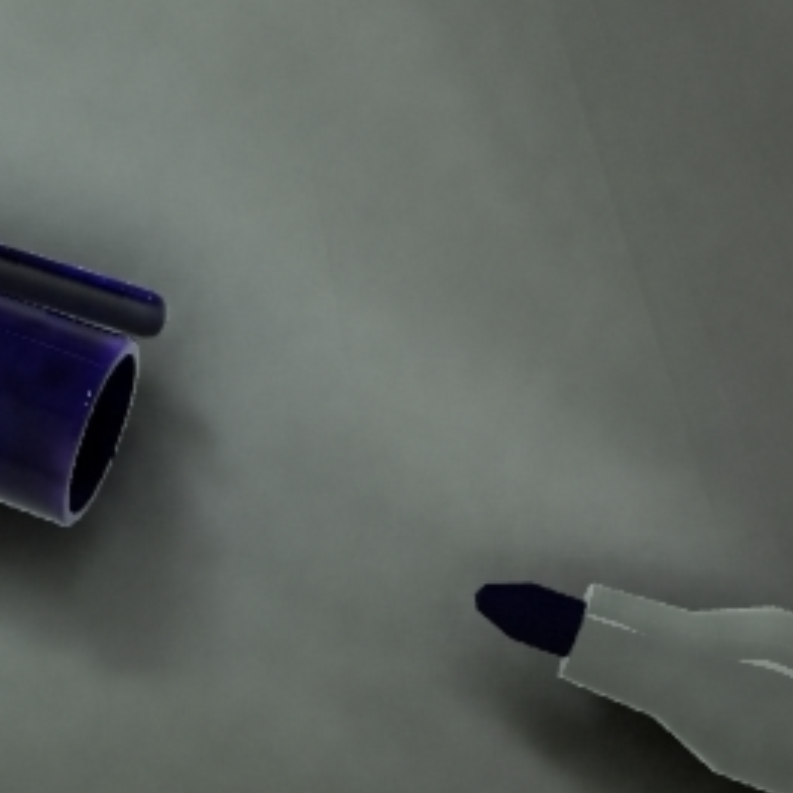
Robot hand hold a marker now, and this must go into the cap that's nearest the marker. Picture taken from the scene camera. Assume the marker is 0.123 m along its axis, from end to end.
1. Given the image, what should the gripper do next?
It's lined up and straight, so slide it straight in.
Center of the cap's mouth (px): (102, 434)
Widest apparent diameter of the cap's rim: 169 px
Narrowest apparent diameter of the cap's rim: 36 px
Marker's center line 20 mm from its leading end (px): (751, 691)
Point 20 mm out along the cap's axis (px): (346, 522)
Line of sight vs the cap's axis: 77.6 deg
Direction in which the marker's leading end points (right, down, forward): [-0.92, -0.33, 0.22]
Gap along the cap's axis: 31 mm
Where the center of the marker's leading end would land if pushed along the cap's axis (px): (92, 453)
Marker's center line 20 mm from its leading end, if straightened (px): (749, 695)
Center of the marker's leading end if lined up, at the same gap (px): (482, 572)
